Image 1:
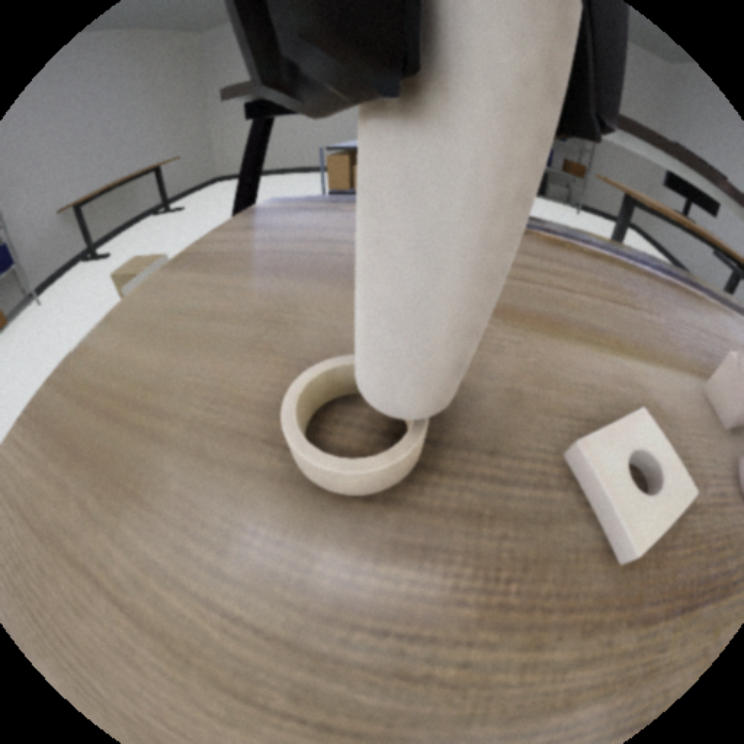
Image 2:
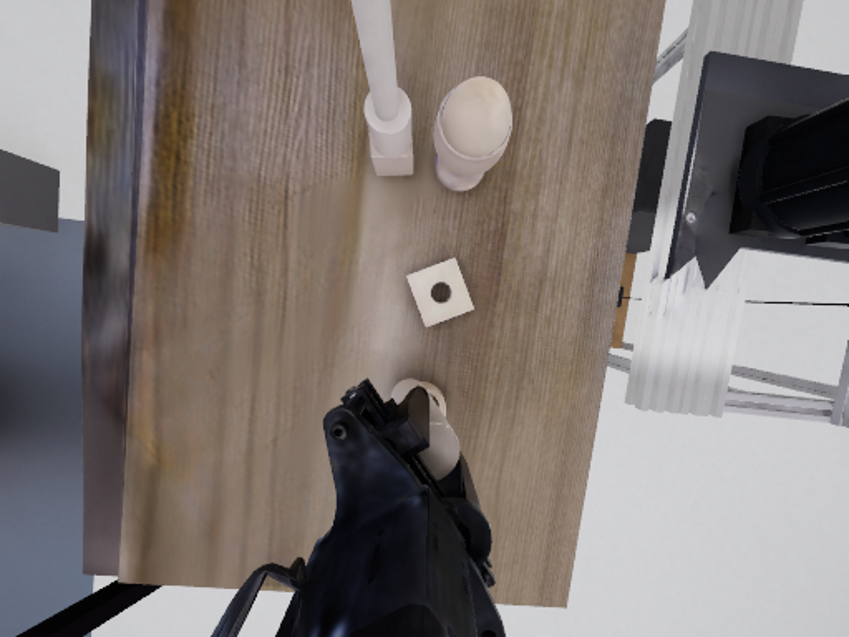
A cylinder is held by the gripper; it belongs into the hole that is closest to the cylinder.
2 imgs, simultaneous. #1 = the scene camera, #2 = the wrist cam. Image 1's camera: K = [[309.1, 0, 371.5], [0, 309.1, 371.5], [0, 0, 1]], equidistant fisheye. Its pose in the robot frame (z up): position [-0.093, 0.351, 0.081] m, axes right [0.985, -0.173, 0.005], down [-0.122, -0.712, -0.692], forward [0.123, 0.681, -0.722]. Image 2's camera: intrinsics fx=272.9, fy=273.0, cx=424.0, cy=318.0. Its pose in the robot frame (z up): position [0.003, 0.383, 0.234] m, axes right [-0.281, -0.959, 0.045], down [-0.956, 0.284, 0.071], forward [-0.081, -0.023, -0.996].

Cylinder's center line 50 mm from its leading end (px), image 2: x=418, y=420
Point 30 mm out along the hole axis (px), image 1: x=349, y=312
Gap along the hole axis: 3.0 mm
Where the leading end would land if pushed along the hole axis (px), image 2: x=409, y=395
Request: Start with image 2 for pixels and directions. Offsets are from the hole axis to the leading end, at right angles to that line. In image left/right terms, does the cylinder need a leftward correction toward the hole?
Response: No
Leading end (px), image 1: x=407, y=374
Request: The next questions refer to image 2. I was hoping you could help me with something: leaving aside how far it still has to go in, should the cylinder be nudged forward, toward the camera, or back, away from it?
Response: back
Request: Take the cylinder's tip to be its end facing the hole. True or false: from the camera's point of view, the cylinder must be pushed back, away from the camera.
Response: True
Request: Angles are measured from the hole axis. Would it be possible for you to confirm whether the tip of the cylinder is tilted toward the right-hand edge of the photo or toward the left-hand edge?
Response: It is tilted toward the left-hand edge.
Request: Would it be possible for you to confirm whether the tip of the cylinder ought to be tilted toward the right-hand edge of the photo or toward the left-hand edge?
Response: It ought to be tilted toward the right-hand edge.
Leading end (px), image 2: x=409, y=396
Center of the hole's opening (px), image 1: x=354, y=404
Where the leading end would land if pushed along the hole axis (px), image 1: x=406, y=381
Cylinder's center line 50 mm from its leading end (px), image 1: x=442, y=203
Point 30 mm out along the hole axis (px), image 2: x=422, y=428
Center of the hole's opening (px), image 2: x=421, y=411
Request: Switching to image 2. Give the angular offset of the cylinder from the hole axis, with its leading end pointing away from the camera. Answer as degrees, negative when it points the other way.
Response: +3
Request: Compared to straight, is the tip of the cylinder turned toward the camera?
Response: No
